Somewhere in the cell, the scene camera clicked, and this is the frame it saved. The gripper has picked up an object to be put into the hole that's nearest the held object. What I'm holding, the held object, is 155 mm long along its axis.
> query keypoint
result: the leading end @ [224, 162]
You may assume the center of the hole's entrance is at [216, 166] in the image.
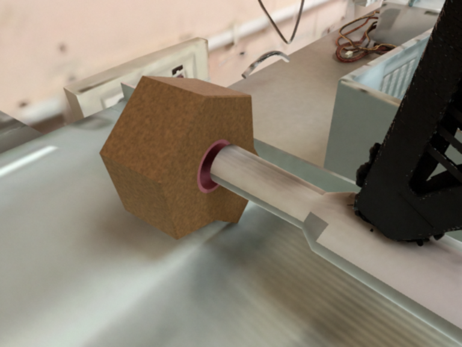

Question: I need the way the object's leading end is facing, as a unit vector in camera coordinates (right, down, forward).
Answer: [-0.77, -0.43, 0.46]
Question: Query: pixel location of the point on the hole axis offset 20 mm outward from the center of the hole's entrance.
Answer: [261, 185]
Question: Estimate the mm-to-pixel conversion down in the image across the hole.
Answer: 2.6
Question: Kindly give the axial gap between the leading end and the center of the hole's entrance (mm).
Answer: 2 mm
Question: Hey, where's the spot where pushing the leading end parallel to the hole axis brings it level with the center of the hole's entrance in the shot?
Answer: [219, 160]
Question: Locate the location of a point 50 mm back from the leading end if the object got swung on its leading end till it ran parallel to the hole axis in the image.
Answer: [351, 216]
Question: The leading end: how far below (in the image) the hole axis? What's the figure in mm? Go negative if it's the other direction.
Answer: -2
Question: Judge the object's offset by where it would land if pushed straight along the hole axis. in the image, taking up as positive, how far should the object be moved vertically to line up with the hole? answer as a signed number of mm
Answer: -2 mm
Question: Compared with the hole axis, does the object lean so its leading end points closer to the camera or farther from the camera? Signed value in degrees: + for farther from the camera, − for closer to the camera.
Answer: 1
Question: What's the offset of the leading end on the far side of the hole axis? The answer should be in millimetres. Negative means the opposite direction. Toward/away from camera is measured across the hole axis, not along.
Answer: 0
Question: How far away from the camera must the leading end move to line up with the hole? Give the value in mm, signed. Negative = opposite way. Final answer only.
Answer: 0
